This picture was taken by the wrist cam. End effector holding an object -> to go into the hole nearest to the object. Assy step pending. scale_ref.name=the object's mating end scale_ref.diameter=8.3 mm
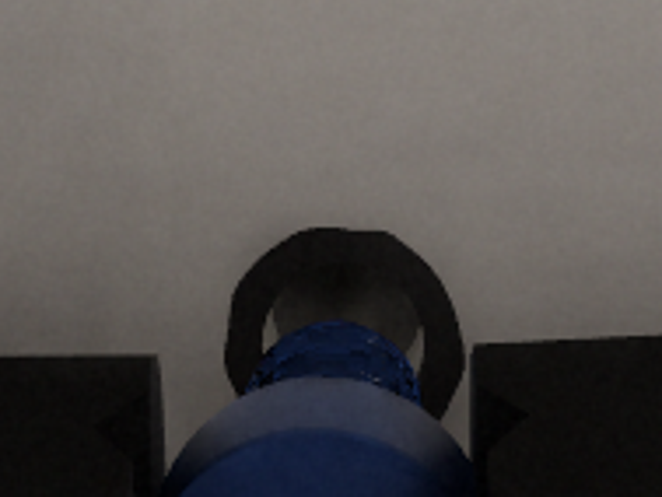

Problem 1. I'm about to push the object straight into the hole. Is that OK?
Not yet. Shift the object 2.2 mm down in the image. Then slide it straight in.
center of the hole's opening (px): (342, 346)
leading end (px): (333, 410)
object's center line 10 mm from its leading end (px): (328, 471)
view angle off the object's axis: 14 degrees
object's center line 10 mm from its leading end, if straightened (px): (326, 477)
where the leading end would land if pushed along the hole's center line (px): (345, 305)
